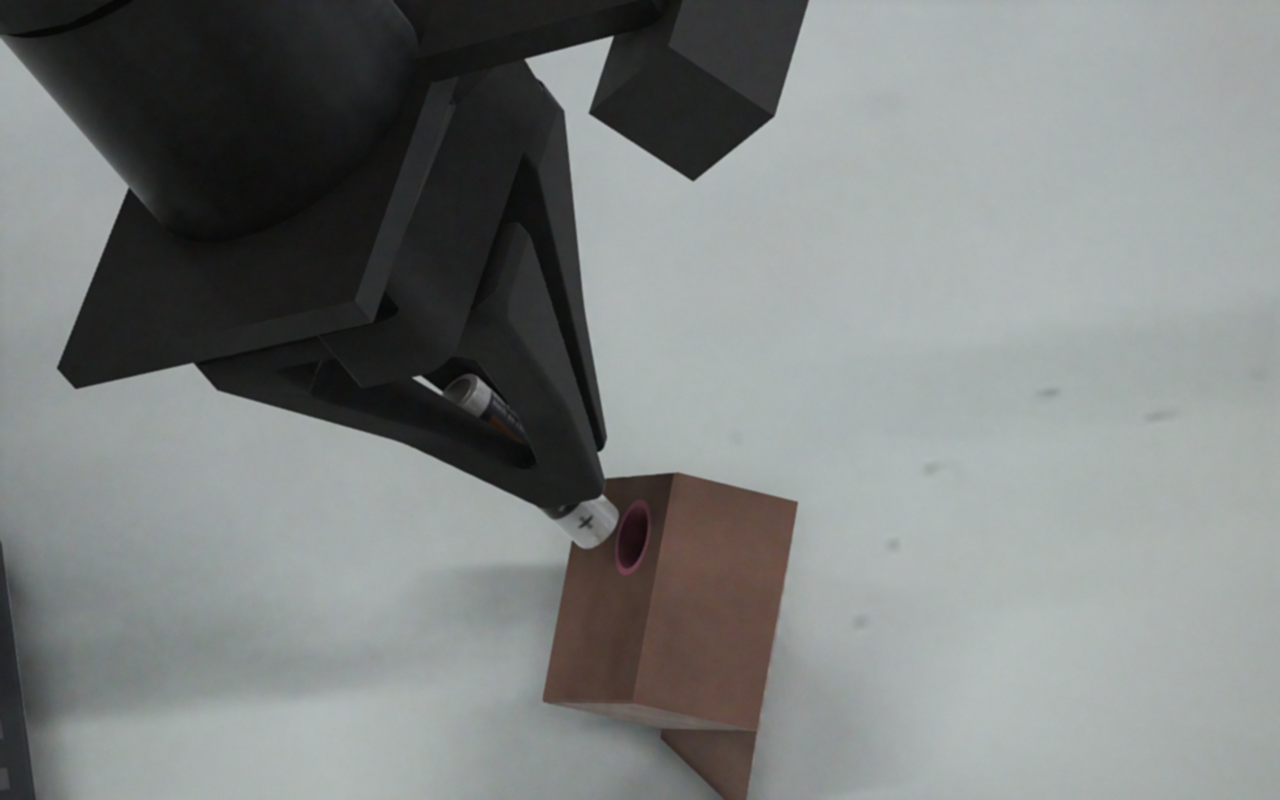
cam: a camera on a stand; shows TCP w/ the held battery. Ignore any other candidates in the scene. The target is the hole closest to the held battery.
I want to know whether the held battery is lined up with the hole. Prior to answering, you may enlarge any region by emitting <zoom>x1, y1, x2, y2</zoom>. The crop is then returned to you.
<zoom>540, 510, 670, 640</zoom>
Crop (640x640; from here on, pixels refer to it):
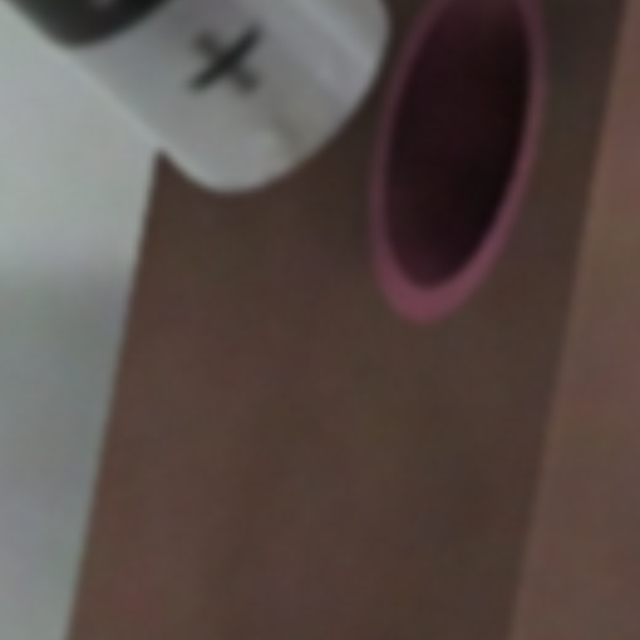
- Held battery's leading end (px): (302, 101)
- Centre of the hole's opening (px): (457, 134)
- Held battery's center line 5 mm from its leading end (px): (222, 26)
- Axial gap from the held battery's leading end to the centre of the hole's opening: 7 mm
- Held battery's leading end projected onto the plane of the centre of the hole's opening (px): (458, 138)
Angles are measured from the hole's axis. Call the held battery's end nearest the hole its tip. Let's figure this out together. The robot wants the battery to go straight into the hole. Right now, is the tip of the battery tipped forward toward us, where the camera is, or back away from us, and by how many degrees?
Back away from us, 11 degrees.
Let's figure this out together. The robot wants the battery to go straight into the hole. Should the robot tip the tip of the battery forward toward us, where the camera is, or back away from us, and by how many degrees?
Forward toward us, 11 degrees.
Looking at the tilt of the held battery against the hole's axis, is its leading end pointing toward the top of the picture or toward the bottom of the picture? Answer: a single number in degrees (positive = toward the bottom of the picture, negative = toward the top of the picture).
25
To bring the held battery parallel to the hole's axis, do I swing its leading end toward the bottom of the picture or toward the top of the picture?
Up
